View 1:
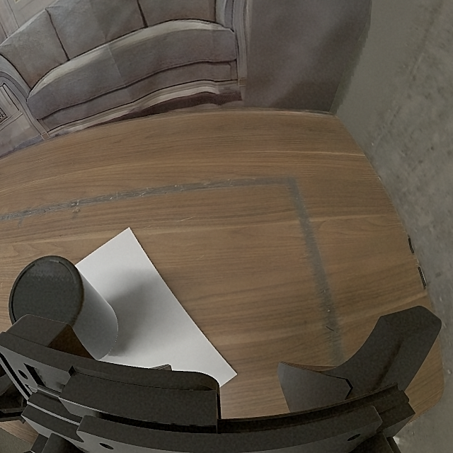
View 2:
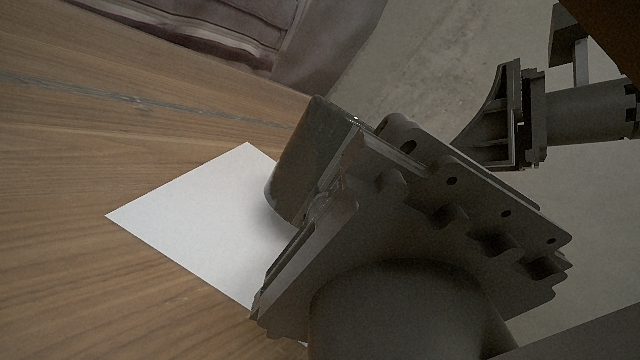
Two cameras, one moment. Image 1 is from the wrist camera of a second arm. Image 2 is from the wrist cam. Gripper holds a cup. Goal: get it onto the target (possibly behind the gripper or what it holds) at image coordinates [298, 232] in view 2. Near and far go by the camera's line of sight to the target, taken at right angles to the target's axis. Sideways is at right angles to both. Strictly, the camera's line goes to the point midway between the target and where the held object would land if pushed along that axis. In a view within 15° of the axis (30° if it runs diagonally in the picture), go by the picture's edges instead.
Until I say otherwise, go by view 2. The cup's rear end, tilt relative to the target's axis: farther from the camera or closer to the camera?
Farther
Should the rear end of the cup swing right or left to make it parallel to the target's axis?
Right
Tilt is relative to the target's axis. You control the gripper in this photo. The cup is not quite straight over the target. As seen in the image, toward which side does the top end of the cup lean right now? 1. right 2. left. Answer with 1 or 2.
2
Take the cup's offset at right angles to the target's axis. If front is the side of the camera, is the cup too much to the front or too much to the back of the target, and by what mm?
Too much to the front, 15.3 mm.
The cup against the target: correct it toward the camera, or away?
away
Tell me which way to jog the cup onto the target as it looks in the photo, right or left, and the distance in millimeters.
Right, 13.5 millimeters
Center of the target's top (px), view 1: [114, 335]
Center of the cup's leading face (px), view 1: [86, 327]
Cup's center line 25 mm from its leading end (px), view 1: [77, 322]
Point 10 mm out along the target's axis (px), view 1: [111, 335]
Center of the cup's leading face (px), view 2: [303, 206]
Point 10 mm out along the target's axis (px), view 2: [302, 227]
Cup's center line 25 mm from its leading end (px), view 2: [314, 187]
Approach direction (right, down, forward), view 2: [-0.53, 0.71, 0.46]
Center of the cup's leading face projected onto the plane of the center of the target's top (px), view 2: [283, 232]
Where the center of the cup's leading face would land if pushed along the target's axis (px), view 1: [102, 331]
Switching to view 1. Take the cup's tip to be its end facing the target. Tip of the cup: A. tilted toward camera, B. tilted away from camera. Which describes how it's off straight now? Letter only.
B
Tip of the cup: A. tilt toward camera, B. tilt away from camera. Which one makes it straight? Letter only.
A
